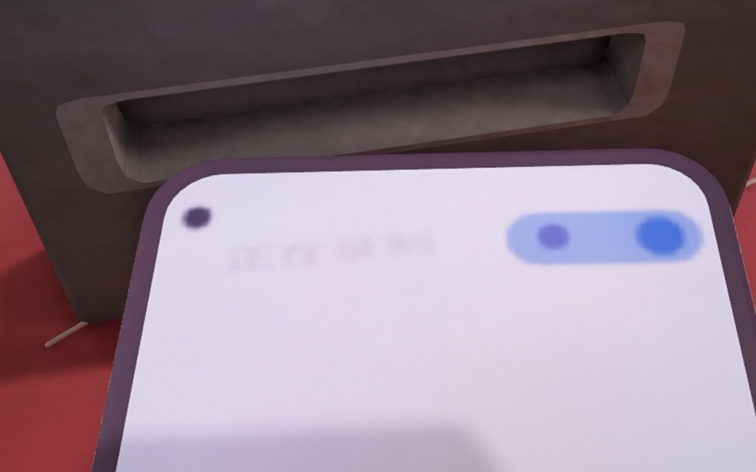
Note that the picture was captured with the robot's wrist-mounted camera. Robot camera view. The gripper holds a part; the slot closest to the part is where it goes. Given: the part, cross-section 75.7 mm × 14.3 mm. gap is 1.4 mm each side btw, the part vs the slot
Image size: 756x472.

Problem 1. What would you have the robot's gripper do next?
Tilt the part's back end 11° right, pivoting on its leading end. Roll it 2° clockwise, as seen from its back end. Move the part 4.4 mm left. Then push it straight in.
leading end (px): (434, 181)
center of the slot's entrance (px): (384, 108)
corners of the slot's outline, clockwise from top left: (97, 103), (648, 29), (629, 112), (125, 185)
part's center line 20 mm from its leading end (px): (436, 301)
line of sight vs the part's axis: 50°
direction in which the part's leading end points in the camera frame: [0.00, -0.79, 0.62]
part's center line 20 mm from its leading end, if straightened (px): (467, 298)
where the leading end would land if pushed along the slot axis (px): (413, 104)
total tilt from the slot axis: 11°
